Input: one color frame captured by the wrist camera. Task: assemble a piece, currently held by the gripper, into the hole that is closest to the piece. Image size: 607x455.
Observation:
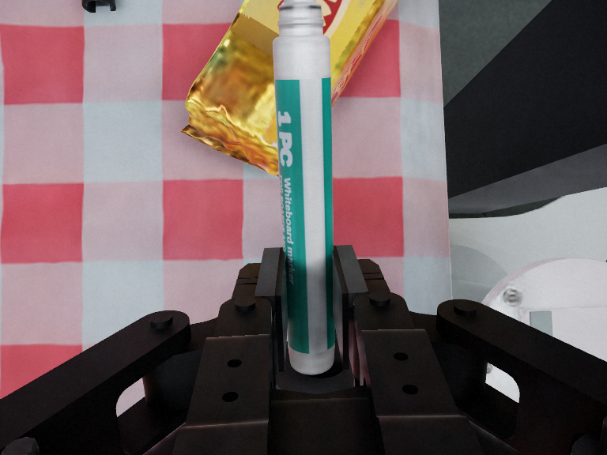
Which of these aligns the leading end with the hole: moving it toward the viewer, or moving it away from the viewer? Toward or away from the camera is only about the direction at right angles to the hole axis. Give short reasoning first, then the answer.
Leading end at [312, 363], hole at [321, 363]
Gap along the axis ≈ 2.2 mm
Pushed straight in, it lands at [312, 369]
Its miss has a component of 6.0 px toward the viewer
Scale that way ≈ 1.81 px/mm
Offset = 6.0 / 1.81 = 3.3 mm
Final answer: Away

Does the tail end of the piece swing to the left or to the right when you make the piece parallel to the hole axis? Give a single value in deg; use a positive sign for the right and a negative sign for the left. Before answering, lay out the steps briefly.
Leading end at [312, 363]
50 mm back along its center line: [307, 221]
If it were straight, that would be at [309, 222]
The difference has a component of 2.1 px to the left
At about 3.34 px/mm, that's 2.1 / 3.34 = 0.6 mm
Its tail end leans asin(0.6 / 50) = 1° that way, so its leading end points to the right
Final answer: 1

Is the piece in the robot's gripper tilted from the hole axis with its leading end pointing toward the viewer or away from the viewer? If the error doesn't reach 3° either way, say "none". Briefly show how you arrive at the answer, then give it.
If it were straight, the piece would be seen about 54° from end-on
It's seen about 56° from end-on
Its tail end leans 56 - 54 = 2° away from the viewer, so its leading end points toward the viewer
Final answer: none

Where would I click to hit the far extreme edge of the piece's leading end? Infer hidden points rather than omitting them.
[312, 351]

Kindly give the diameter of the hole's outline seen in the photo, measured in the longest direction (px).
48

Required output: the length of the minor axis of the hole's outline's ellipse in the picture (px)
29

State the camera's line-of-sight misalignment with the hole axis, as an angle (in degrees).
54

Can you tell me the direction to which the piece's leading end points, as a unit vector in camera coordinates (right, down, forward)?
[0.03, 0.94, 0.33]
